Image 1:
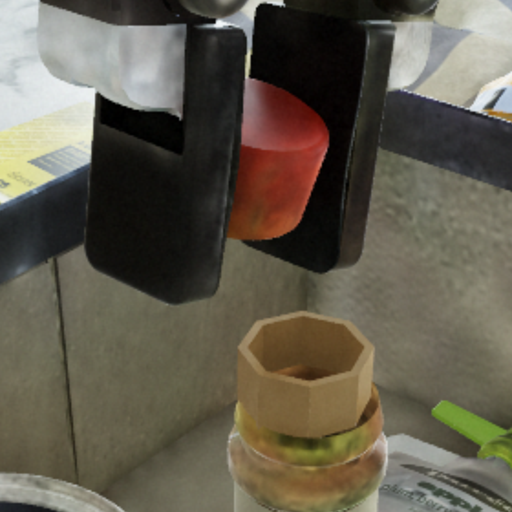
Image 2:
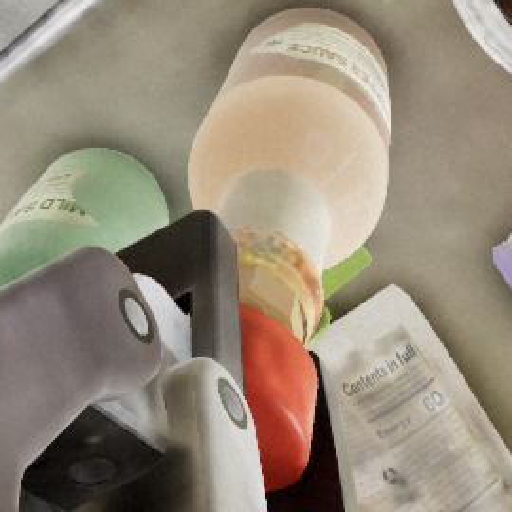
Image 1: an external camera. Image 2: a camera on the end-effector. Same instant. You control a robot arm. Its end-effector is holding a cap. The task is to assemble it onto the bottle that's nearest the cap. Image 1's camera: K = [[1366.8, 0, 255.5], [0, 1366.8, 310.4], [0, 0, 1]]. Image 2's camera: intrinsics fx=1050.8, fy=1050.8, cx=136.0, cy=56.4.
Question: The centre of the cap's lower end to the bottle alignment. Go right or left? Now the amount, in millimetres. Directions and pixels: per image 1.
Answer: right, 12.9 mm

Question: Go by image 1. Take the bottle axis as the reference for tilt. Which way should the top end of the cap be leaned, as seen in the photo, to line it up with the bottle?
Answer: Left

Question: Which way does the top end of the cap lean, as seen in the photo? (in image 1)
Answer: Right

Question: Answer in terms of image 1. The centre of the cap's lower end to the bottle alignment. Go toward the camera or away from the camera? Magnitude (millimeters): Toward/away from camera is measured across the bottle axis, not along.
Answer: away, 0.5 mm
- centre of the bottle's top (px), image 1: (305, 347)
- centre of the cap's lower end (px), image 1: (223, 193)
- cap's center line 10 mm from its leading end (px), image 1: (242, 132)
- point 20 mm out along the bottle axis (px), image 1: (310, 235)
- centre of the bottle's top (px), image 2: (237, 343)
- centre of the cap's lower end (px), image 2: (228, 361)
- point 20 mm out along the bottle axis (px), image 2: (218, 409)
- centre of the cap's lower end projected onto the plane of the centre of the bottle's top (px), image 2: (253, 277)
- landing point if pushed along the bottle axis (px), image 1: (222, 347)

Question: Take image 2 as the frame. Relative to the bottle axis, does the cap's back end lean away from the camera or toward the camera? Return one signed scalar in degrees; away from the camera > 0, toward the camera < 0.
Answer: 15

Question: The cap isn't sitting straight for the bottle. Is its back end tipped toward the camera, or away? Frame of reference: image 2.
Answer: Away
